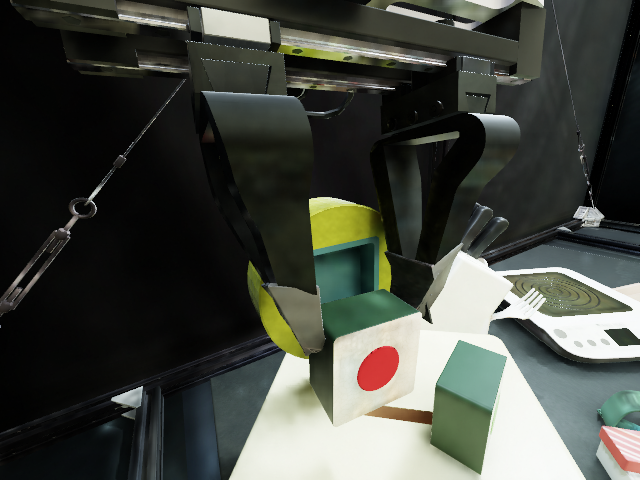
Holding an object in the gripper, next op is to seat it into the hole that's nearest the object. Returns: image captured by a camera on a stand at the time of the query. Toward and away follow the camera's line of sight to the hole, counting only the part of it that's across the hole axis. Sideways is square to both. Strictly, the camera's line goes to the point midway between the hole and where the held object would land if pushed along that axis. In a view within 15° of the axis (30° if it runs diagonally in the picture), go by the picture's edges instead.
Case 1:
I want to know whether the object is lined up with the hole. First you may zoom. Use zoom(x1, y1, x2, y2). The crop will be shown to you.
zoom(200, 220, 430, 450)
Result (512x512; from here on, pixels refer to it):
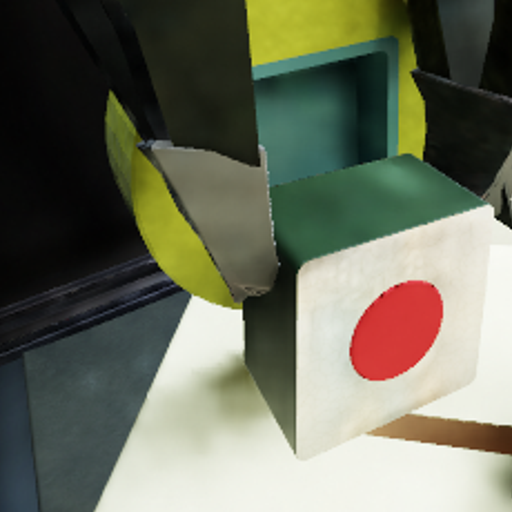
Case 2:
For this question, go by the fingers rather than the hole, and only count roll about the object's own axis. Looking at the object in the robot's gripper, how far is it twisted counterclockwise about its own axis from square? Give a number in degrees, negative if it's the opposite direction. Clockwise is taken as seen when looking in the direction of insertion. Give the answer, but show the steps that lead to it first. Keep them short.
Across its leading end, its midline runs from [240, 284] to [408, 232]
Square in the fingers, that would run from [240, 287] to [408, 229]
So it's rolled about 2° clockwise
Answer: -2
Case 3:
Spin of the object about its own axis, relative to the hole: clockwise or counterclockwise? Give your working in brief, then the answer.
Across its leading end, its midline runs from [240, 284] to [408, 232]
Matched to the hole, that would run from [240, 289] to [408, 227]
So it's rolled about 3° clockwise
Answer: clockwise
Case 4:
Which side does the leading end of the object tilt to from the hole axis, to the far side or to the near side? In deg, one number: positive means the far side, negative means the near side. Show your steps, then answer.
If it were straight, the object would be seen about 47° from end-on
It's seen about 46° from end-on
Its rear end leans 47 - 46 = 1° to the near side, so its leading end points to the far side
Answer: +1
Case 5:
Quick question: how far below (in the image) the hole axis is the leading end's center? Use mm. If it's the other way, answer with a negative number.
+14.1
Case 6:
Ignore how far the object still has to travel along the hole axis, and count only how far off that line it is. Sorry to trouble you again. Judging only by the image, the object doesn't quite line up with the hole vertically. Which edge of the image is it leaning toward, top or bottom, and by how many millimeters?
Bottom, 14.1 mm
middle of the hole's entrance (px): [315, 149]
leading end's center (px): [329, 256]
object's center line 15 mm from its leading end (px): [375, 306]
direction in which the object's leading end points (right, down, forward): [-0.43, -0.25, 0.87]
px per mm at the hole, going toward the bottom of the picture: 4.5
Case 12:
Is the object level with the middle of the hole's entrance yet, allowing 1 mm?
no
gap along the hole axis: 21.6 mm
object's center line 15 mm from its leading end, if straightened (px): [375, 306]
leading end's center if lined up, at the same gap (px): [372, 195]
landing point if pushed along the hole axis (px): [278, 202]
